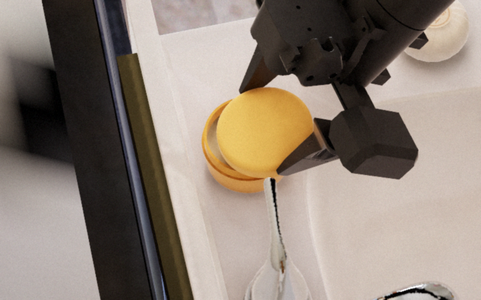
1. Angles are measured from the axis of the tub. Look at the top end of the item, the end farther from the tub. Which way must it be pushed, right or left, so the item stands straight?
Right
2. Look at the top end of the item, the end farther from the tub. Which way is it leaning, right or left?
Left
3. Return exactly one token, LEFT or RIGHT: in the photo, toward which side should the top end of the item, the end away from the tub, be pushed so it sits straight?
RIGHT
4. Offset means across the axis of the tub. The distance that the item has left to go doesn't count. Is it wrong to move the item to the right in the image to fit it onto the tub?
Yes
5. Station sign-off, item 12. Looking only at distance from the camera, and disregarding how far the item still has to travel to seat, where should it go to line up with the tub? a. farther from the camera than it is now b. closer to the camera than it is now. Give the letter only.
a
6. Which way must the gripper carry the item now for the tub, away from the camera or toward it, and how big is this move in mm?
Away from the camera, 5.9 mm.
